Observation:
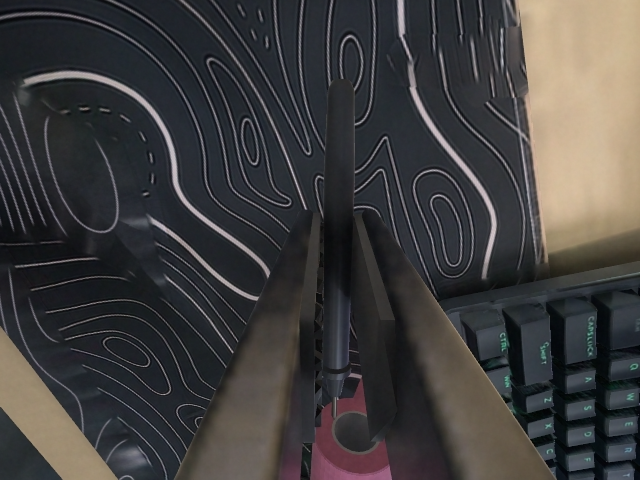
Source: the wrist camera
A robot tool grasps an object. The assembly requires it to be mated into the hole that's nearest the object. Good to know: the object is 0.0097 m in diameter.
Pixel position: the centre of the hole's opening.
(355, 431)
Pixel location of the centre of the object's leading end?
(334, 420)
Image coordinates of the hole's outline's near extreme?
(354, 451)
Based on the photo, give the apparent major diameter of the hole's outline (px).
45
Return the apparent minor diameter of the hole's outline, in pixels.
37
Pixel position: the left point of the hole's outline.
(334, 427)
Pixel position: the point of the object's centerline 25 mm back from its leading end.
(335, 349)
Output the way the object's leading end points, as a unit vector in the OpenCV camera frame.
[-0.01, 0.98, 0.21]
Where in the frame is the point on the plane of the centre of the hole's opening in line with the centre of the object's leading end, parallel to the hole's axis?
(331, 450)
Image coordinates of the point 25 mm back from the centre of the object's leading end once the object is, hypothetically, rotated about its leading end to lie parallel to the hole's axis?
(339, 356)
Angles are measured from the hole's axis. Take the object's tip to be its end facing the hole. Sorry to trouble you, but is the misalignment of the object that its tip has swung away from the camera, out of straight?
No
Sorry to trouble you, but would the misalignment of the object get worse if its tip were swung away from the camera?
No
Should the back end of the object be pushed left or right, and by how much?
Right, 4°
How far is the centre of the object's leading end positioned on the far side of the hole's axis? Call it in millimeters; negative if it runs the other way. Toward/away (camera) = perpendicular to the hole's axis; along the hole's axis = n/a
-9
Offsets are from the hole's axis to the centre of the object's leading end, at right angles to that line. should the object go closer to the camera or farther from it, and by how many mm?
farther from the camera, 9 mm
